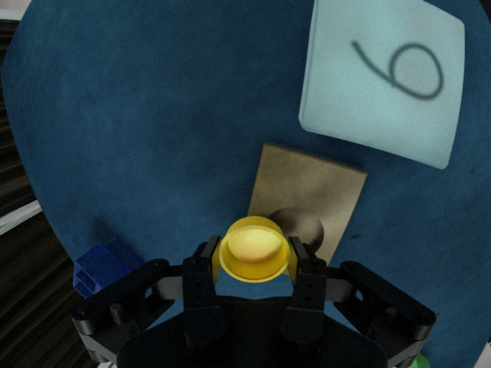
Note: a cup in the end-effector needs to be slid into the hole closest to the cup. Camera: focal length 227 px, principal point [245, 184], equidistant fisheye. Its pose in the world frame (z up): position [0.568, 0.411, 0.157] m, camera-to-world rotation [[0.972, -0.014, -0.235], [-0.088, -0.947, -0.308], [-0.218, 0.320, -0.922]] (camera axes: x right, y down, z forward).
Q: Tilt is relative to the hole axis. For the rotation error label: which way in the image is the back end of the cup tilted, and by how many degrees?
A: Right, 10°
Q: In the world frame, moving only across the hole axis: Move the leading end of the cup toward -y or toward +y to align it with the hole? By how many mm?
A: 0.0 mm
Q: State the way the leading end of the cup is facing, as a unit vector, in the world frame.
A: [-0.18, 0.00, -0.98]
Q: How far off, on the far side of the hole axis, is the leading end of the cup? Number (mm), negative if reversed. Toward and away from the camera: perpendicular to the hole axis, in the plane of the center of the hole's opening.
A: 5.3
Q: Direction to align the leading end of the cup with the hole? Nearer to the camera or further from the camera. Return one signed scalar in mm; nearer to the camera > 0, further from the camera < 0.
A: 5.3
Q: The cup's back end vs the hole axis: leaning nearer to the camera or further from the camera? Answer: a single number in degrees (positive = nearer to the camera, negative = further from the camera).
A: 2
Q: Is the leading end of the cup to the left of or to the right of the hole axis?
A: Left
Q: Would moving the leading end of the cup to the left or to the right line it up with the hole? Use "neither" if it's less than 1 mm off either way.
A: Right
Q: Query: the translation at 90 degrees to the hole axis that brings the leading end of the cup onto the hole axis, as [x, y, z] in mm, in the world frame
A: [26.6, 0.0, 0.0]
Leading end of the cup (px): [254, 241]
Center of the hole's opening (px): [292, 235]
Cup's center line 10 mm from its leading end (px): [254, 249]
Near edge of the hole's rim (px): [299, 207]
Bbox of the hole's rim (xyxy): [261, 207, 324, 260]
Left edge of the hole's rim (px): [261, 229]
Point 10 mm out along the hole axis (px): [291, 243]
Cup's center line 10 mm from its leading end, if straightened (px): [251, 249]
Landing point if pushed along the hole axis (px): [256, 235]
